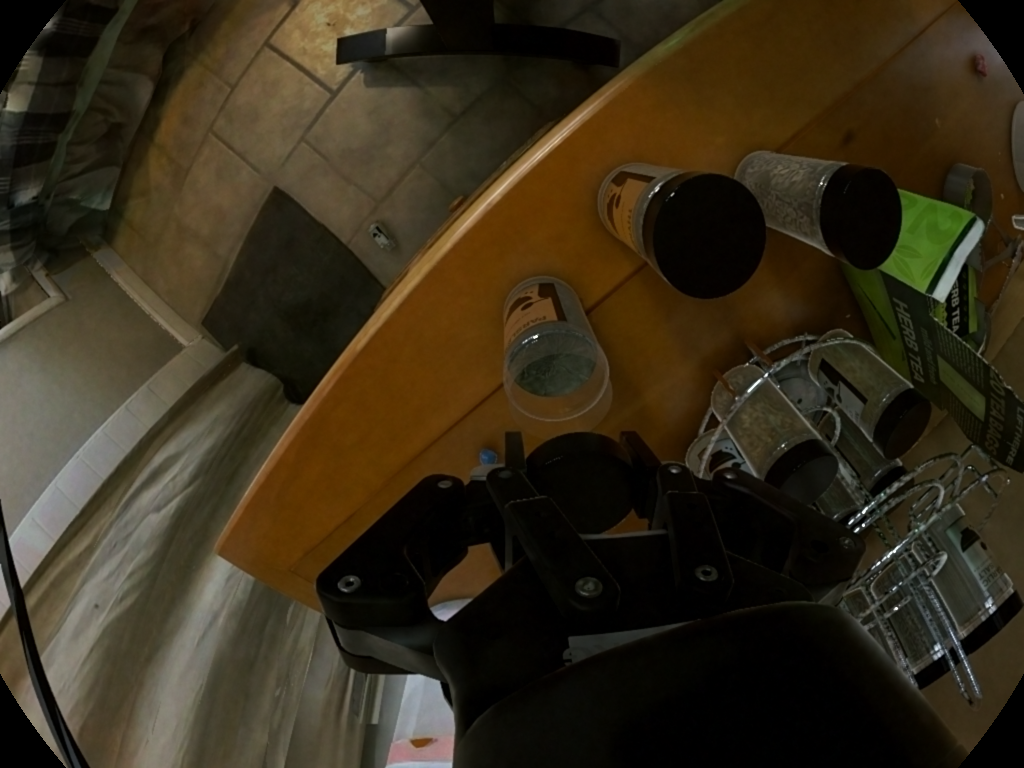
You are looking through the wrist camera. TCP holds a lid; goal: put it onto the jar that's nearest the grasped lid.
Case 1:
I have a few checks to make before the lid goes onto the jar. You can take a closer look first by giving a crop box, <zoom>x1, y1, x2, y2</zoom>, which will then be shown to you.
<zoom>440, 310, 710, 580</zoom>
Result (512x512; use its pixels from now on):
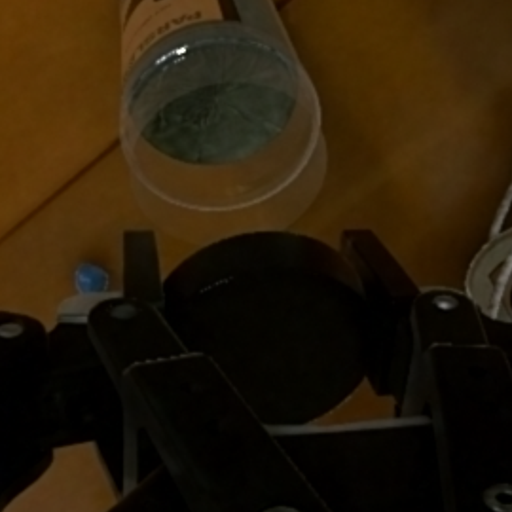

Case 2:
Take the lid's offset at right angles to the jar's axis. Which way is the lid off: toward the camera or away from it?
Away from the camera, 27 mm.

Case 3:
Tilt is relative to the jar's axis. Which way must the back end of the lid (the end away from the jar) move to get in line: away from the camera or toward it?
Away from the camera

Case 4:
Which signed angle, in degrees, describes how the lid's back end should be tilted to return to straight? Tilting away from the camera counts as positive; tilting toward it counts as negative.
+5°
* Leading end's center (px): (258, 319)
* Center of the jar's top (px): (221, 132)
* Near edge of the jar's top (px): (202, 42)
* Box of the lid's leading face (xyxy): [149, 230, 364, 395]
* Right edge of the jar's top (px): (320, 112)
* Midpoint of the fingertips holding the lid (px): (245, 267)
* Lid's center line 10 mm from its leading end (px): (264, 353)
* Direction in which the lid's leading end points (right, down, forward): [0.00, -0.46, 0.89]
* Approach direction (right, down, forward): [-0.02, -0.53, 0.85]
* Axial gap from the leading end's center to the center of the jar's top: 30 mm
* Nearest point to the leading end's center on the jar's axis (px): (239, 220)
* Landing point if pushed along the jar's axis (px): (240, 227)
